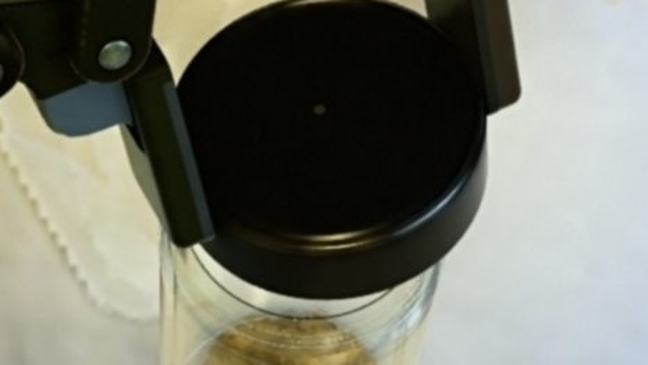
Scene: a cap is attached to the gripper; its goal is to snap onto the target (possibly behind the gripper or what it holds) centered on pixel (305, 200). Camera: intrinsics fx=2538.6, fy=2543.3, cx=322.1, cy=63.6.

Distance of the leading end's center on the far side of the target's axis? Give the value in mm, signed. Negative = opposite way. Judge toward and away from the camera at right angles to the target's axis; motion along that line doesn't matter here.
+4.0

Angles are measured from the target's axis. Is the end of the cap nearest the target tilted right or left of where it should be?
right

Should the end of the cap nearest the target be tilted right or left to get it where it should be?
left

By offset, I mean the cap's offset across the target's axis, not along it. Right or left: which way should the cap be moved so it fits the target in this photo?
left

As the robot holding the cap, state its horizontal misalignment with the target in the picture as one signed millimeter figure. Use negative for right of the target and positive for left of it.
-3.9 mm

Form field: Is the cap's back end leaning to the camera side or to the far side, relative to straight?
The back end leans 7° to the far side.

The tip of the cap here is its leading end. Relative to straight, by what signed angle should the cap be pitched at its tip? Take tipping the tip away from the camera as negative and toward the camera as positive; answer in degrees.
-7°
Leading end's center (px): (331, 167)
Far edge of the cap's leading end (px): (341, 41)
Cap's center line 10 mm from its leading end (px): (327, 132)
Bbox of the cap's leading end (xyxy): [176, 42, 488, 301]
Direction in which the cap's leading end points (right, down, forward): [0.07, 0.59, 0.81]
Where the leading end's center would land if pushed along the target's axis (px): (330, 180)
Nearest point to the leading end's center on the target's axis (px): (305, 188)
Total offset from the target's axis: 5.6 mm
